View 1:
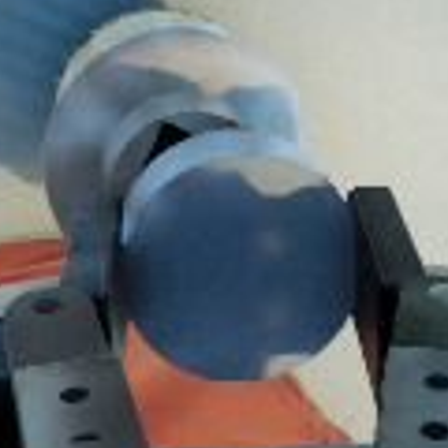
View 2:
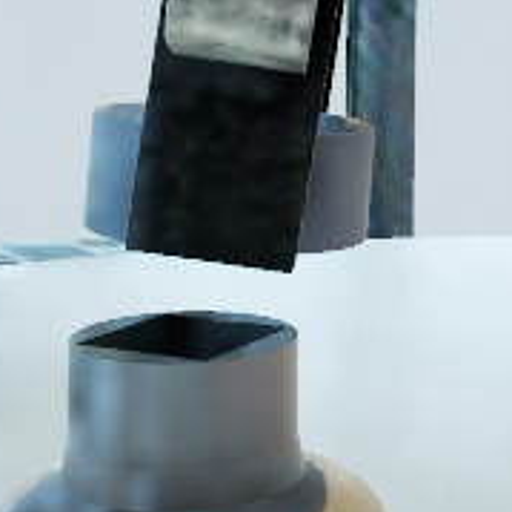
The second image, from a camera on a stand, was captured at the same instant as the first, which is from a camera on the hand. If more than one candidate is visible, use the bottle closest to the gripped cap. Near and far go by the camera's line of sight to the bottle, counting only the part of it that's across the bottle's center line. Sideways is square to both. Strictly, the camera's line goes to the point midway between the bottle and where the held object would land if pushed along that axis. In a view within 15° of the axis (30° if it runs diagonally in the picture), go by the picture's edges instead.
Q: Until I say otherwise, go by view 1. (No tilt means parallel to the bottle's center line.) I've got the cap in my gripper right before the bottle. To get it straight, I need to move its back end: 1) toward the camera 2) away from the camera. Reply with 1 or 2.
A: 1
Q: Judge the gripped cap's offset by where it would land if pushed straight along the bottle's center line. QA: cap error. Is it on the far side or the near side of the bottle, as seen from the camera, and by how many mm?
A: Far side, 6.6 mm
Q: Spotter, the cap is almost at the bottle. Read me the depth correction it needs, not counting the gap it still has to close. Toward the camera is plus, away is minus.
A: +6.6 mm
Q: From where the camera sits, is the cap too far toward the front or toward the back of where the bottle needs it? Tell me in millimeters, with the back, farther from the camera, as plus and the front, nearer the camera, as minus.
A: +6.6 mm
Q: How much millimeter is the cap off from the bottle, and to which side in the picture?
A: 3.1 mm to the right
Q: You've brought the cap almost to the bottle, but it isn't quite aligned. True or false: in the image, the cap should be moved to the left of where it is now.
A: True
